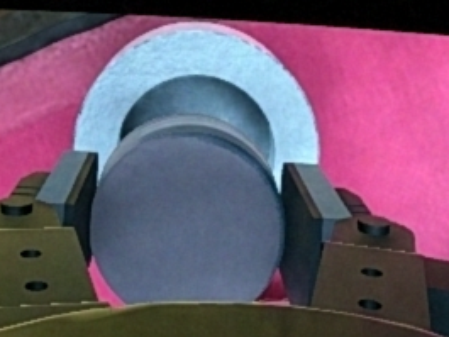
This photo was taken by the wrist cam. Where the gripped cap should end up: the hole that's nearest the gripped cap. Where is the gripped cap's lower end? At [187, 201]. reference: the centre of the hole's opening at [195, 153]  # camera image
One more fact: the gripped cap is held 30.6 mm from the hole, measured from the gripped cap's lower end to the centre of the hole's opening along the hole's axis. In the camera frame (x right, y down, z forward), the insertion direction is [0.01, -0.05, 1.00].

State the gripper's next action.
Shift the gripped cap 2.3 mm right and 3.1 mm up in the image. Then guide it straight in.
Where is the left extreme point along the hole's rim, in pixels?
[116, 153]
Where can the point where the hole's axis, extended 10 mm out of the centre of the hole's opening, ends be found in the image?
[196, 163]
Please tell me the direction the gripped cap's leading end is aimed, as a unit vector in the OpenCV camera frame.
[0.00, -0.05, 1.00]
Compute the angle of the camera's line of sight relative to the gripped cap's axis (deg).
17 degrees
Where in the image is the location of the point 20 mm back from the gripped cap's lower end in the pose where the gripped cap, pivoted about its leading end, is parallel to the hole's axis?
[187, 232]
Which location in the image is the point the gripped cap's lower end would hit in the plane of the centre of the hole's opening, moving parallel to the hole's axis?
[186, 165]
